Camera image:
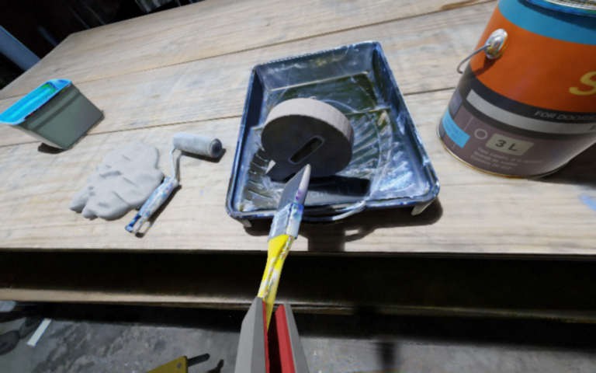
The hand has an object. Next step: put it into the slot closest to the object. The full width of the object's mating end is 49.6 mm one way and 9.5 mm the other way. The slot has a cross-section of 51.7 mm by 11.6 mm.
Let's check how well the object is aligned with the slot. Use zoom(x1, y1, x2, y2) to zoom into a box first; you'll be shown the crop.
zoom(160, 83, 450, 373)
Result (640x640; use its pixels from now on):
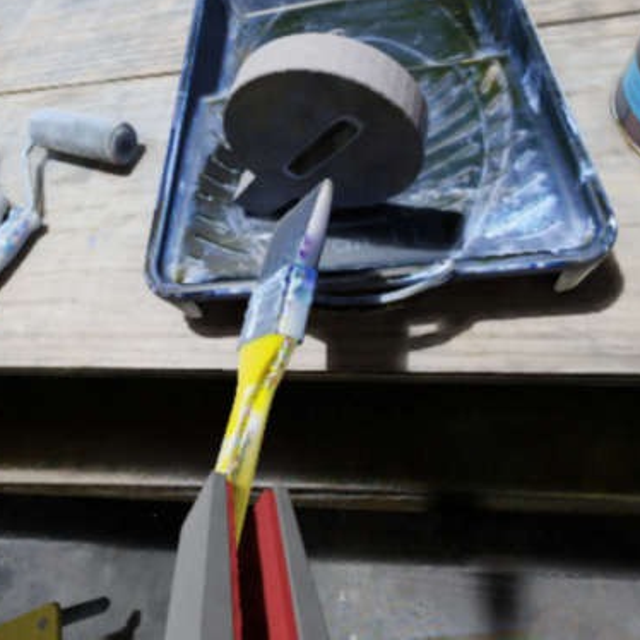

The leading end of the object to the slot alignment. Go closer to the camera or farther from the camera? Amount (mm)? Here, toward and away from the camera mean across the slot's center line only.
Closer, 9 mm

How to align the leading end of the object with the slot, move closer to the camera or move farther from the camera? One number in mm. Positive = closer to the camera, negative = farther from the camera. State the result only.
9

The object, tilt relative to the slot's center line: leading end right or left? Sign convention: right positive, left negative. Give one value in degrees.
-1

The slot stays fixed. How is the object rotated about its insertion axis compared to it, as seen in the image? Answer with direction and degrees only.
counterclockwise 4 degrees
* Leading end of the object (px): (303, 202)
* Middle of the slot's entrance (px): (319, 150)
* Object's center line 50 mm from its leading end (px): (277, 305)
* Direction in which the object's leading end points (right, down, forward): [0.21, -0.85, 0.49]
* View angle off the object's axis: 58 degrees
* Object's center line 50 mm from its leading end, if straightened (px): (274, 305)
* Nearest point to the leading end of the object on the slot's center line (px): (307, 193)
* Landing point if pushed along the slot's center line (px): (315, 161)
